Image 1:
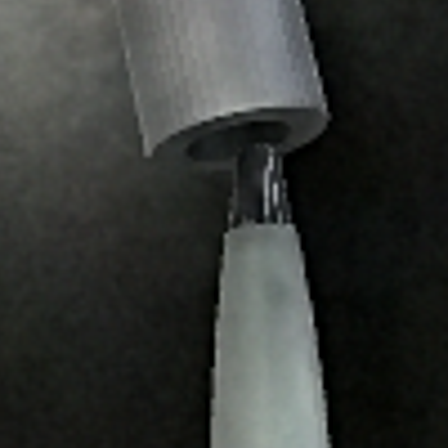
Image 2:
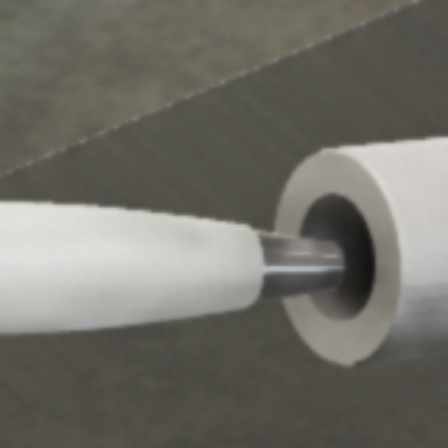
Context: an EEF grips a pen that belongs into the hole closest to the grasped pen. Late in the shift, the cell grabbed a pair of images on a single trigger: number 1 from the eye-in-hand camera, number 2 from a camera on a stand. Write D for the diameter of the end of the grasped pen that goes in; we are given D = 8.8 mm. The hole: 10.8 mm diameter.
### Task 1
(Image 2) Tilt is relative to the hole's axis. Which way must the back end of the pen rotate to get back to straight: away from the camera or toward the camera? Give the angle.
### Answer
Toward the camera, 9°
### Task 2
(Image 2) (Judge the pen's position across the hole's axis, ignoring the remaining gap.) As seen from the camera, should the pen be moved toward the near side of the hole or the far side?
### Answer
far
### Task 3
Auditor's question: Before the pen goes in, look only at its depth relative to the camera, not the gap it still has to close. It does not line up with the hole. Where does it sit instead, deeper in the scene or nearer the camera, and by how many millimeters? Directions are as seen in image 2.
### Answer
Nearer the camera, 1 mm
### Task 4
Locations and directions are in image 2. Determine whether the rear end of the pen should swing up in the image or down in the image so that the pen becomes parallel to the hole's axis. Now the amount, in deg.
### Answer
Down, 5°
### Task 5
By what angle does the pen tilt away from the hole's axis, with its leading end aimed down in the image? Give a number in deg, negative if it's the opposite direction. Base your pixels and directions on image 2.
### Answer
5
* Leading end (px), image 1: (257, 149)
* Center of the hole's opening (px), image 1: (239, 141)
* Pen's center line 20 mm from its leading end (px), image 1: (266, 353)
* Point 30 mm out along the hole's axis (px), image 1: (309, 444)
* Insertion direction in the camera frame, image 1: [-0.23, -0.93, 0.30]
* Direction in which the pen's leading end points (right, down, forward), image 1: [-0.06, -0.95, 0.30]
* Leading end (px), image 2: (335, 265)
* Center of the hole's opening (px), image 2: (336, 257)
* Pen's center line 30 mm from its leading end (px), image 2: (8, 268)
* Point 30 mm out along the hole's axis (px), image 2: (39, 290)
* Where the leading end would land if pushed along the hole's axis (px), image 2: (347, 264)
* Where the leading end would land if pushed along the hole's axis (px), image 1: (254, 137)
